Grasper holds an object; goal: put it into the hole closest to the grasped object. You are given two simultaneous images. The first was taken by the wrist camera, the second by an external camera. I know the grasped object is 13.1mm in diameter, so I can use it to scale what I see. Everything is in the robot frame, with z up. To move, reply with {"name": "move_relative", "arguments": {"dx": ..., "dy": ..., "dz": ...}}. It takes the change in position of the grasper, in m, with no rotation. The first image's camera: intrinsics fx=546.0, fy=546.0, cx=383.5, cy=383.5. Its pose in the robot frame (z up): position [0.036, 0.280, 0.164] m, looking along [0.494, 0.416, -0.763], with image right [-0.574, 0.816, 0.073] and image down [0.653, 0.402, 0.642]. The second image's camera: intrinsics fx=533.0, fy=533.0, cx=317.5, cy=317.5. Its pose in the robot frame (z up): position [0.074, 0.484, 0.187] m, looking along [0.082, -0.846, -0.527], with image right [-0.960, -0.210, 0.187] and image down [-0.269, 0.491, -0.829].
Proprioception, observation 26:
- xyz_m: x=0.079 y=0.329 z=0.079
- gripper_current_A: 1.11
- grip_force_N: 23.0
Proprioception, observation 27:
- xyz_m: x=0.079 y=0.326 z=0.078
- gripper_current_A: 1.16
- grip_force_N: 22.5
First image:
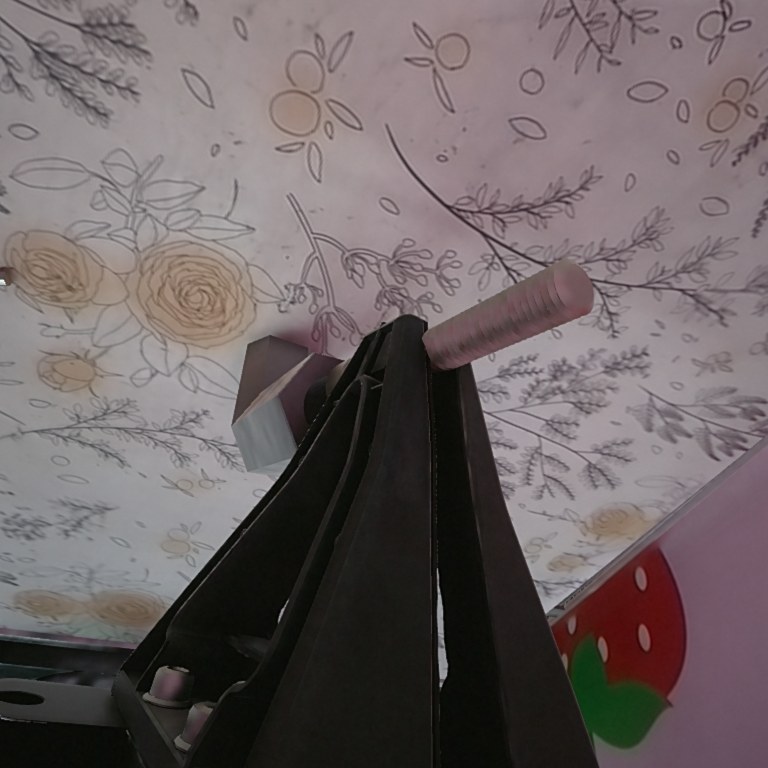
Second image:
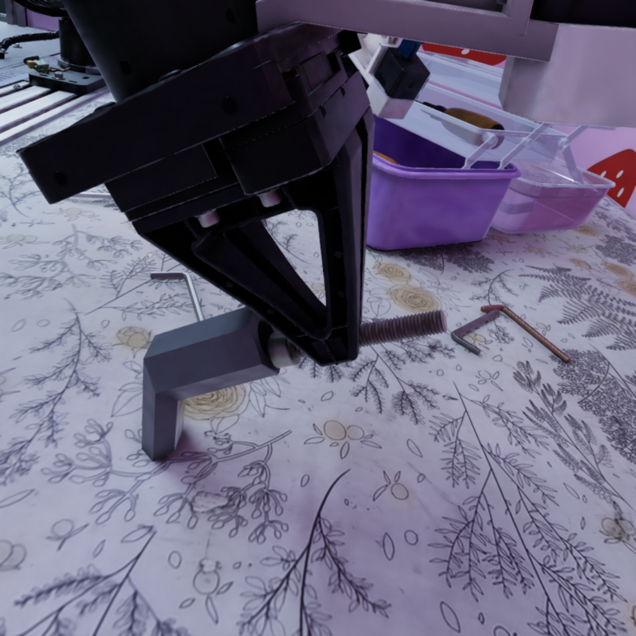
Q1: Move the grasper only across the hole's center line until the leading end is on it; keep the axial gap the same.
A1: {"name": "move_relative", "arguments": {"dx": 0.003, "dy": -0.002, "dz": 0.004}}
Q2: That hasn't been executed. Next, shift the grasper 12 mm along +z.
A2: {"name": "move_relative", "arguments": {"dx": 0.000, "dy": 0.000, "dz": 0.012}}
